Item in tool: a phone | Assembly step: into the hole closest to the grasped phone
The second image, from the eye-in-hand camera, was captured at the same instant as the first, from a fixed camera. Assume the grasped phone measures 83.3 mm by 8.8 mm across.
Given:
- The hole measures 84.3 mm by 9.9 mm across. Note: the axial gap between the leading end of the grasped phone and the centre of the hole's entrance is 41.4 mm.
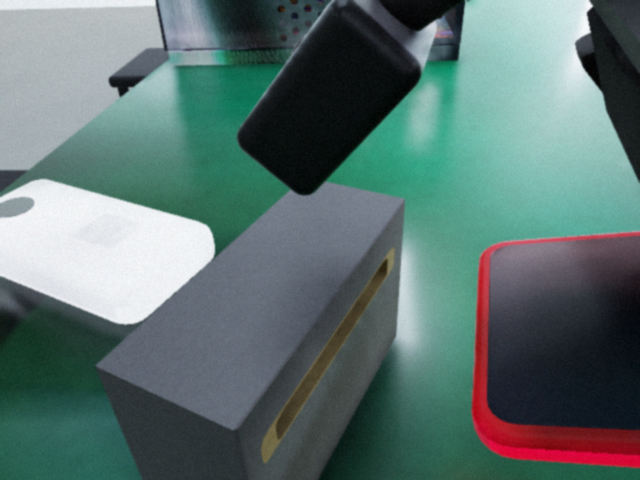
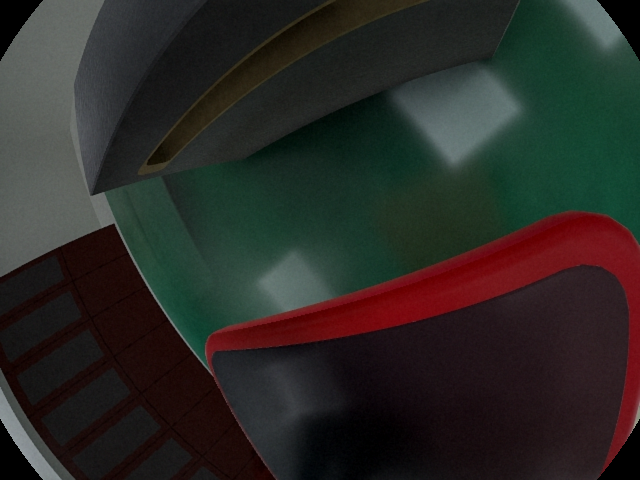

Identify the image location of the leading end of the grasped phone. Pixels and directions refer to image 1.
x=476, y=329

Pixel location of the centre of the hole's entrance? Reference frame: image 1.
x=341, y=334

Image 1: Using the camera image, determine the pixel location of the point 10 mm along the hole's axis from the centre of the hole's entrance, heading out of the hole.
x=368, y=343

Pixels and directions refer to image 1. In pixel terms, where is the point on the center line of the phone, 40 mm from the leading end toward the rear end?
x=626, y=327

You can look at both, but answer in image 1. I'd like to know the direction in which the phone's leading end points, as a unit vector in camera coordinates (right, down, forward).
[-0.92, 0.08, 0.37]

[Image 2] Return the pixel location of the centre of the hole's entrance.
x=239, y=83

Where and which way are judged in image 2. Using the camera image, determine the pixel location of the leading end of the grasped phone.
x=320, y=304

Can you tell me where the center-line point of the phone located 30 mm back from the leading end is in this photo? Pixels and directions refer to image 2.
x=383, y=450

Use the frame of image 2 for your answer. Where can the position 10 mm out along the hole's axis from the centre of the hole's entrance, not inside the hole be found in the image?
x=253, y=125

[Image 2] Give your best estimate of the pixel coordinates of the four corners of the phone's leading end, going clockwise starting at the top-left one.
x=200, y=335, x=226, y=325, x=574, y=199, x=603, y=198

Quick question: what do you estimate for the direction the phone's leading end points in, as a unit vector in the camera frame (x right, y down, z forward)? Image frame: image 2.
[-0.37, -0.92, 0.12]

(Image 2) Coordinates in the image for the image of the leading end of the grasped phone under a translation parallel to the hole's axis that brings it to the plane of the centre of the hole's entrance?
x=224, y=44

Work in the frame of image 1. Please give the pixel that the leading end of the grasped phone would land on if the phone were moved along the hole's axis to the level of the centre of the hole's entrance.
x=352, y=292

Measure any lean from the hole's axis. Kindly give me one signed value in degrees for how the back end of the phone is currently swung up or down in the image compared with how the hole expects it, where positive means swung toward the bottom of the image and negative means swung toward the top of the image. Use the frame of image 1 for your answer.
-18°

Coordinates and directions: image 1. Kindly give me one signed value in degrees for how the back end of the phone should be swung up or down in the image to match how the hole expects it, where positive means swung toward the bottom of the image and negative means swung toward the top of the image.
+18°

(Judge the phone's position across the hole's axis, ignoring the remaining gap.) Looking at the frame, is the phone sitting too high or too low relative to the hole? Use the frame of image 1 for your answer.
Too high

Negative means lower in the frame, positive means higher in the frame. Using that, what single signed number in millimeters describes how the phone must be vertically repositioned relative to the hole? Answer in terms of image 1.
-14.7 mm

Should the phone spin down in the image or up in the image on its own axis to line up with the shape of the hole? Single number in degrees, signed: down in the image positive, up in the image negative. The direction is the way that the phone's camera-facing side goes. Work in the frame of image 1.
-2

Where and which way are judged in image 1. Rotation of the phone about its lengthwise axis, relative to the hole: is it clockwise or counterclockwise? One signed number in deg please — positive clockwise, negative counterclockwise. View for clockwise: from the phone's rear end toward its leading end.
-2

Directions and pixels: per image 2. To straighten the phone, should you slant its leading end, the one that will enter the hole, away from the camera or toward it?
toward

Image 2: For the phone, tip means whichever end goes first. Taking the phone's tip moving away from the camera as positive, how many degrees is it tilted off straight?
19°
